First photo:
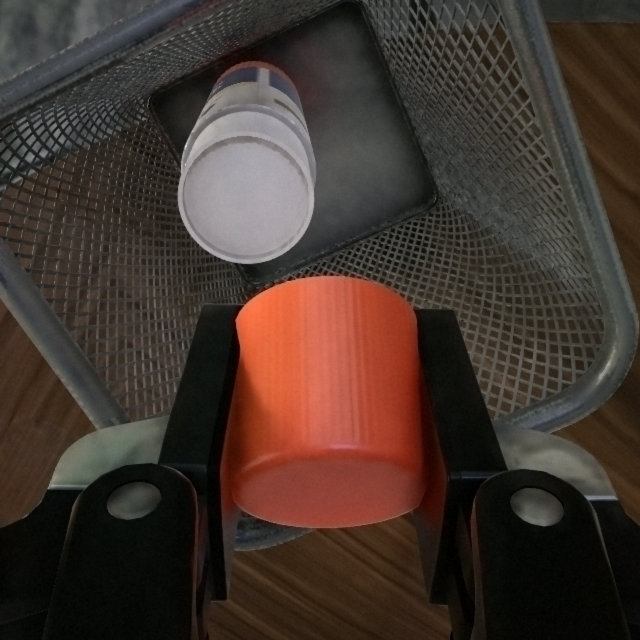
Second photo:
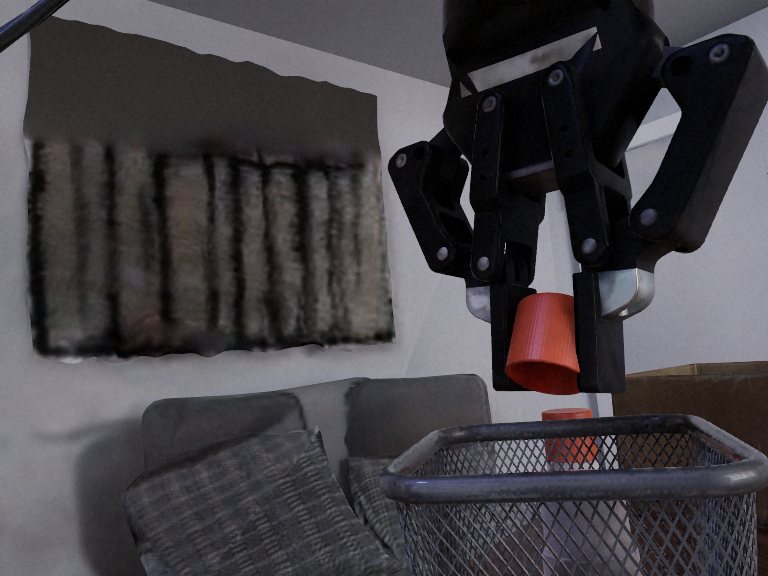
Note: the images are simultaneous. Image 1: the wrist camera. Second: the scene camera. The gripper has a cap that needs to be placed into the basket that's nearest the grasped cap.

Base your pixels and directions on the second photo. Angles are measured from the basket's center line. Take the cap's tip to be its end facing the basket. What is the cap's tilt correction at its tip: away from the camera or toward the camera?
The tip needs 27.0° away from the camera.

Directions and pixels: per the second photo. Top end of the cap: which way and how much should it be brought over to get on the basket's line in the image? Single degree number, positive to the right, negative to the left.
-13.4°

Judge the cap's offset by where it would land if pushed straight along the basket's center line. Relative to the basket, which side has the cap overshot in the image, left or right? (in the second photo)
Left

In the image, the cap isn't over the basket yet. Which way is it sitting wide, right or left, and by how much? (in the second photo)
Left, 0.7 mm
